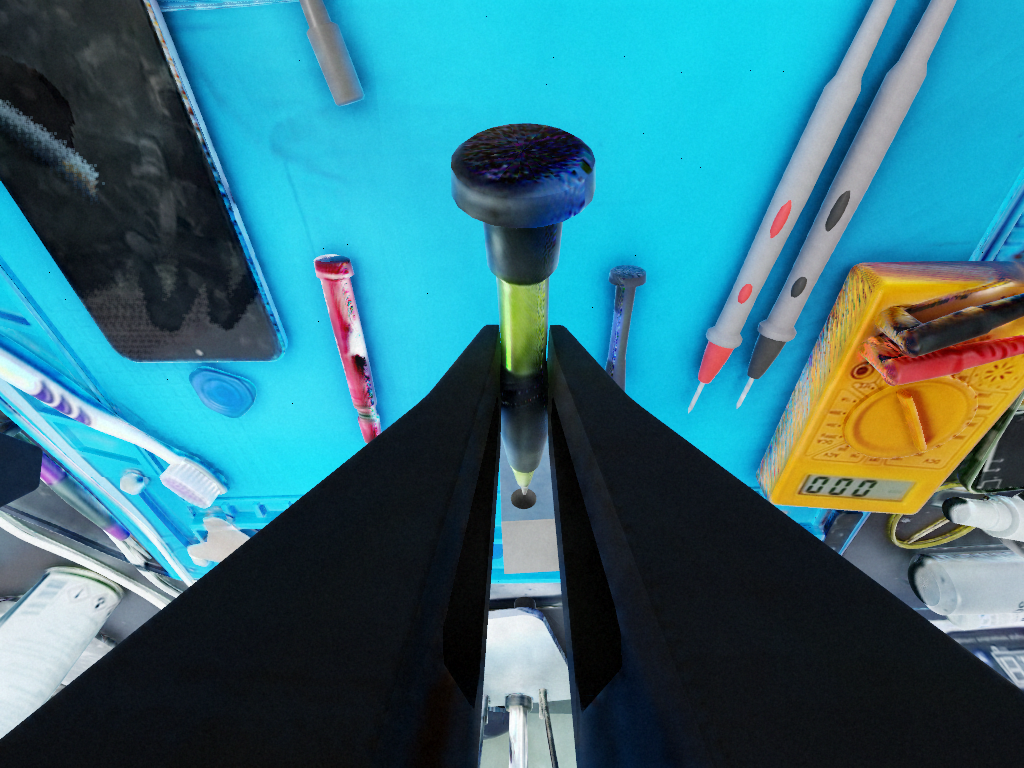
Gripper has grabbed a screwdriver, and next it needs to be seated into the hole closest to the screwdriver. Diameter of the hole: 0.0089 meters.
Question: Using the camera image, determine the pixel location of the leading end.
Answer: (524, 493)
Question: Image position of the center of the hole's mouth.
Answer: (523, 498)
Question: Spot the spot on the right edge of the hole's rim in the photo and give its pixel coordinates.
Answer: (536, 498)
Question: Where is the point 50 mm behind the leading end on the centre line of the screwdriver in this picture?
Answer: (523, 416)
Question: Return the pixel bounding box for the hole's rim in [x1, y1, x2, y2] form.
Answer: [510, 488, 536, 509]
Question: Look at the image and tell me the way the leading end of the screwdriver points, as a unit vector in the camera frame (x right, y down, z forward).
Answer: [0.03, 0.58, 0.81]
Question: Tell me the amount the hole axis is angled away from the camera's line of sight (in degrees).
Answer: 40°
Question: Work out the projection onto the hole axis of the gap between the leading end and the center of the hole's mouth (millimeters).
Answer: 3.1 mm
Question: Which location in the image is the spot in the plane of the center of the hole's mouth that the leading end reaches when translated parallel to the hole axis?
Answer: (524, 499)
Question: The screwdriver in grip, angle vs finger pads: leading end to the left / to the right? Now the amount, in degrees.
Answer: Right, 1°
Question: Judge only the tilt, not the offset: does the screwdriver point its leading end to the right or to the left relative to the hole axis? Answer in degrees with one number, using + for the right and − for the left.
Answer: 0
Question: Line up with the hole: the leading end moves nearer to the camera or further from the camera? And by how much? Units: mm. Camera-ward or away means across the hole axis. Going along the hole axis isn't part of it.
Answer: Further, 0.4 mm
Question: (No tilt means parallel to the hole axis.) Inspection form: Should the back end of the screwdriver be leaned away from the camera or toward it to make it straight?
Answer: The back end should be leaned 20° away from the camera.
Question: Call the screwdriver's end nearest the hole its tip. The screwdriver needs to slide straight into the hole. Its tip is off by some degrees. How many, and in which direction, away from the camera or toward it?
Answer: 20 degrees, away from the camera.
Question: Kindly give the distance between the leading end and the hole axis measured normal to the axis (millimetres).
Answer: 0.5 mm
